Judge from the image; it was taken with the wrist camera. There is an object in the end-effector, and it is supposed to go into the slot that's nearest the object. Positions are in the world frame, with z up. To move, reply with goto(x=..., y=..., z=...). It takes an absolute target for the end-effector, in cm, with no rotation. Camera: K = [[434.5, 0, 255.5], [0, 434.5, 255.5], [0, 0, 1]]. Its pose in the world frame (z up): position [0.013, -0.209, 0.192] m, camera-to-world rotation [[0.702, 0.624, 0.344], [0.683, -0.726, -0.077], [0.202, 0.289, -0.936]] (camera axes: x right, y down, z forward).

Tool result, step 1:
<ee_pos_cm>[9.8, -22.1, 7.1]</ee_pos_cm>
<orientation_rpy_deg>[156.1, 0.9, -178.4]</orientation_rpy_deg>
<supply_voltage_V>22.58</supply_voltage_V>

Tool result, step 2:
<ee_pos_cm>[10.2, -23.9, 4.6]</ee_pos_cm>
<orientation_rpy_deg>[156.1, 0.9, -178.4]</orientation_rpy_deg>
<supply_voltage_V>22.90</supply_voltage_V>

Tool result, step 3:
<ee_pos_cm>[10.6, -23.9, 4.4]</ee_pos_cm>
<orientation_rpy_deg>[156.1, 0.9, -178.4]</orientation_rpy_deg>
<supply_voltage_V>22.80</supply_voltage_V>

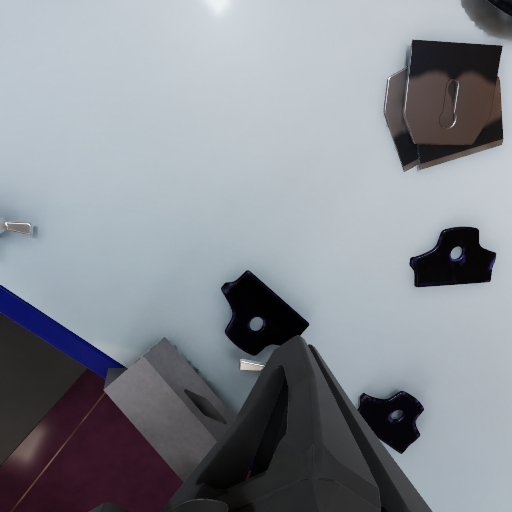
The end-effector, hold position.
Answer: goto(x=10.6, y=-23.9, z=4.4)
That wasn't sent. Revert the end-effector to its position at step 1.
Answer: goto(x=9.8, y=-22.1, z=7.1)
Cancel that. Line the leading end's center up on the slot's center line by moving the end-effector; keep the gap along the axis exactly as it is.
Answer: goto(x=10.3, y=-23.8, z=4.2)
